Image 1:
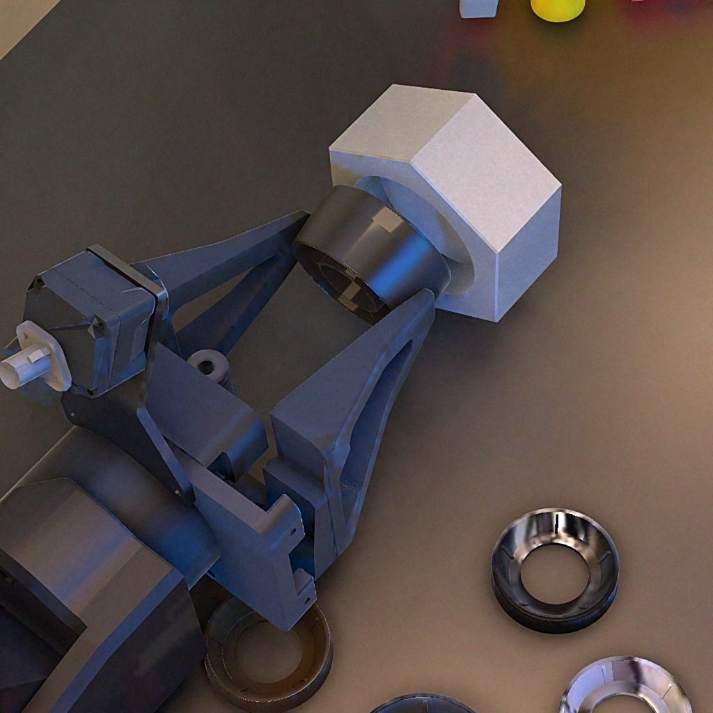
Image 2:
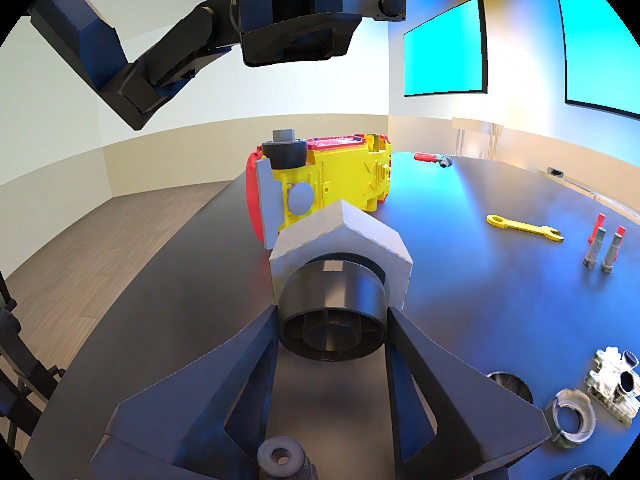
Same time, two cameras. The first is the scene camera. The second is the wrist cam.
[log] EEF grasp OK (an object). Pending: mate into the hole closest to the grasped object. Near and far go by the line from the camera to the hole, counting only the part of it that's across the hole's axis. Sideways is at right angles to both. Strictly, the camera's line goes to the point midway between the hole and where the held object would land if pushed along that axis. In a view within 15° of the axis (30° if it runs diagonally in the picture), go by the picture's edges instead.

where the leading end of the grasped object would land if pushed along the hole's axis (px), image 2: x=332, y=289
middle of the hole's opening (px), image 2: x=340, y=296
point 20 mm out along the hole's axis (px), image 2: x=341, y=325
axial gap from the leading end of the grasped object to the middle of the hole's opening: 5.1 mm
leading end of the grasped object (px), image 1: x=392, y=233
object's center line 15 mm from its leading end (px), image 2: x=332, y=323
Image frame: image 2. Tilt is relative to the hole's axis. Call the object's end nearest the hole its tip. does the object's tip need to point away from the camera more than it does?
yes
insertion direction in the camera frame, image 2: [0.04, -0.46, 0.89]
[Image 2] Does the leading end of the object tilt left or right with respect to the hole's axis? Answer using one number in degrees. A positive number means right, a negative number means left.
1
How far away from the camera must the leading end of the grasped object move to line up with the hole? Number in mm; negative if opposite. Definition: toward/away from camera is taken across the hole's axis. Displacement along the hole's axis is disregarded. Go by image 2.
4.3
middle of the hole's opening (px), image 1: x=412, y=236
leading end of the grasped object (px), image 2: x=332, y=296
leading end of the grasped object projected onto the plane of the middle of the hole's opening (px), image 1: x=402, y=222
